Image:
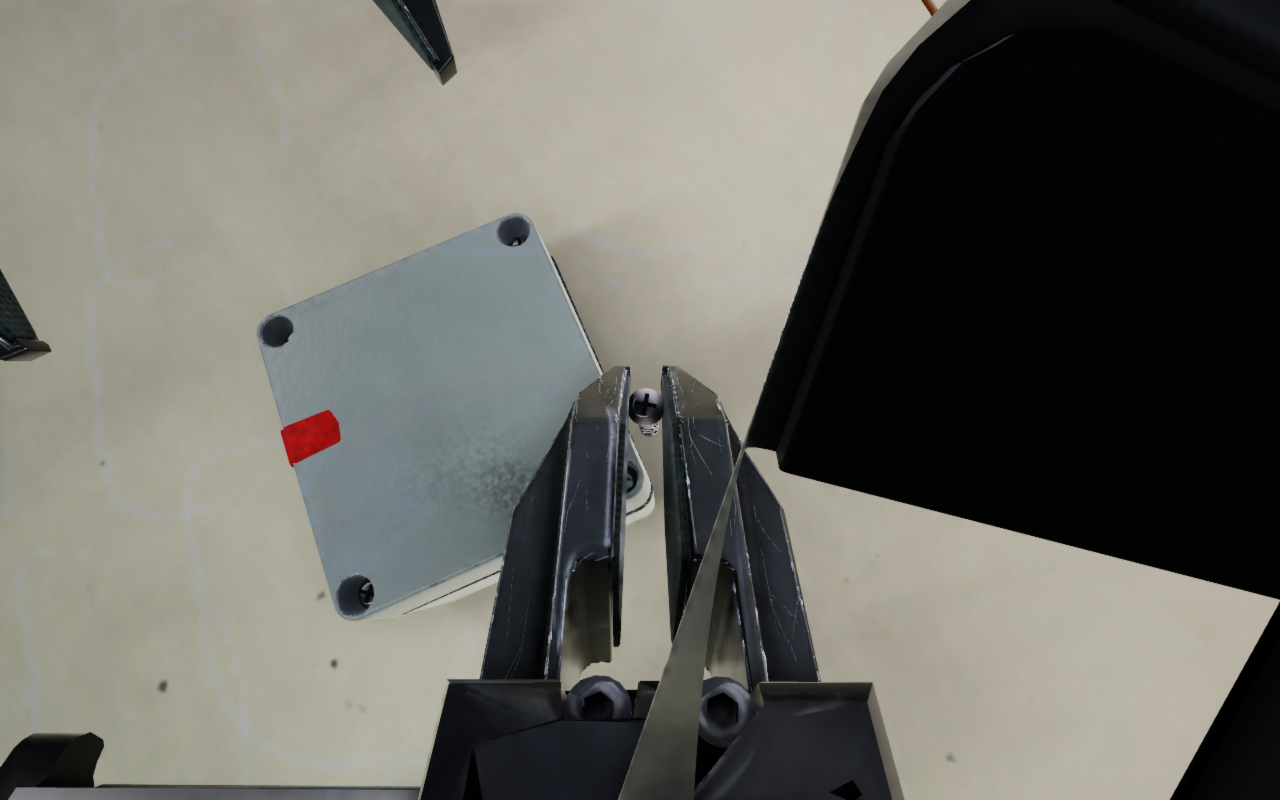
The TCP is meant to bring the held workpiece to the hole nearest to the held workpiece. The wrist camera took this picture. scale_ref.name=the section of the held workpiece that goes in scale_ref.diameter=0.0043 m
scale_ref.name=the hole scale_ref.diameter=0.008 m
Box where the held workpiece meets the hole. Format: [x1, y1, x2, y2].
[540, 320, 720, 500]
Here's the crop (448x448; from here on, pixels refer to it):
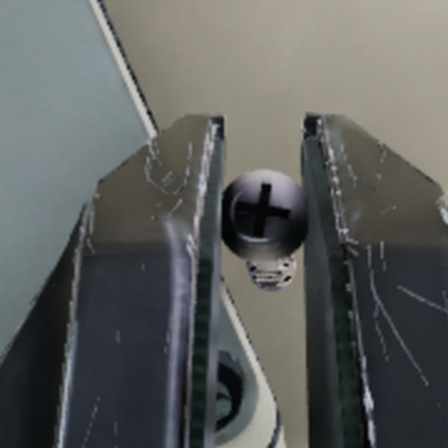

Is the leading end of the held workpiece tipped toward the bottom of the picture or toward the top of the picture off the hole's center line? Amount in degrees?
0.7° up

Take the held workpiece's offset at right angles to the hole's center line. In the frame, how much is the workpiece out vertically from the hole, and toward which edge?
10.7 mm, toward the top edge

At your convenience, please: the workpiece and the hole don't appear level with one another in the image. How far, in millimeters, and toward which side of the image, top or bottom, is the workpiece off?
Toward the top, 10.7 mm

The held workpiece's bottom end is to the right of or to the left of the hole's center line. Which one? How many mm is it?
6.8 mm right
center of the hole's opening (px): (197, 389)
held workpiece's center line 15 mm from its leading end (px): (266, 235)
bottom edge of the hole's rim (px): (197, 436)
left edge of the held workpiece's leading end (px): (248, 270)
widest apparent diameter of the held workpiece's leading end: 47 px
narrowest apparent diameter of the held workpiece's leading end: 45 px
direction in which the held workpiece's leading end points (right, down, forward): [0.05, 0.24, 0.97]
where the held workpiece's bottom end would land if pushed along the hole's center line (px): (272, 271)
